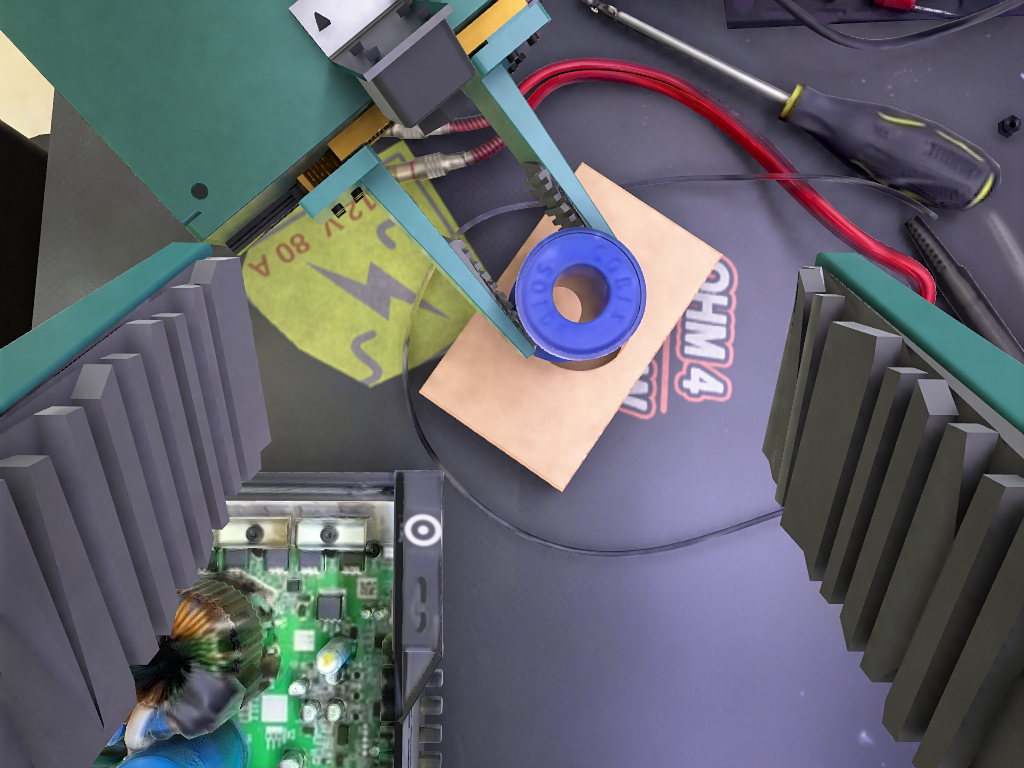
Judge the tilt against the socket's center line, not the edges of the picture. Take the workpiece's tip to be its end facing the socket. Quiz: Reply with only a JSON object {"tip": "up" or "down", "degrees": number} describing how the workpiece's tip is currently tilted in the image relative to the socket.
{"tip": "up", "degrees": 7.8}
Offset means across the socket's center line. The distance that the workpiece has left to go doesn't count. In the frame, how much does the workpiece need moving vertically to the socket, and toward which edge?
0.9 mm, toward the top edge
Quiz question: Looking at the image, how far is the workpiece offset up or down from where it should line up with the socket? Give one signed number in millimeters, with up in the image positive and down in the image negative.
-0.9 mm
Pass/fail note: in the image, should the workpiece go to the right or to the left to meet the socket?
To the right
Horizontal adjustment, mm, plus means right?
9.1 mm
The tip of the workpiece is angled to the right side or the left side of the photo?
It is angled to the left side.
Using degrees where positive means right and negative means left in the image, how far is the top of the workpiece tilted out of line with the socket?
4.0°
